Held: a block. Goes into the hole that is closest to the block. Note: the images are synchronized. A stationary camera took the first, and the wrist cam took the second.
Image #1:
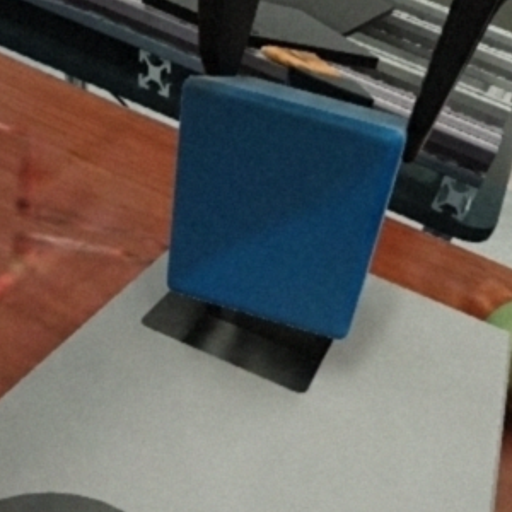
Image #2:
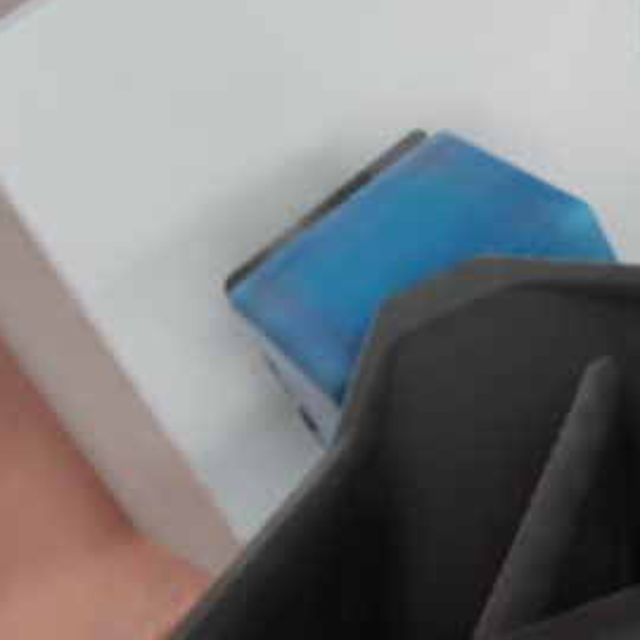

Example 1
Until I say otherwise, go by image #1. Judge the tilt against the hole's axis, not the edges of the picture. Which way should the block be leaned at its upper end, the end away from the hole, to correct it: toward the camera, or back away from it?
Toward the camera

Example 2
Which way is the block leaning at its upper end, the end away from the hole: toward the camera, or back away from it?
Back away from it

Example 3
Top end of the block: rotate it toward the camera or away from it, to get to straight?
Toward

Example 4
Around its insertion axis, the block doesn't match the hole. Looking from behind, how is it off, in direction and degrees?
Counter-clockwise by 5°

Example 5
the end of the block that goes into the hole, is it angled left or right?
right

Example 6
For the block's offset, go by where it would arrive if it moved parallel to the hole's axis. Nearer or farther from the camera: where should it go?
nearer

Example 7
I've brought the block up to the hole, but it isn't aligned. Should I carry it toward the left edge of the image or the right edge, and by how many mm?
The left edge, 2.6 mm

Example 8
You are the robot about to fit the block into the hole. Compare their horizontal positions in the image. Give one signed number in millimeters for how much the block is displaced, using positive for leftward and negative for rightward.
-2.6 mm

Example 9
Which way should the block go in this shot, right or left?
It should go left.
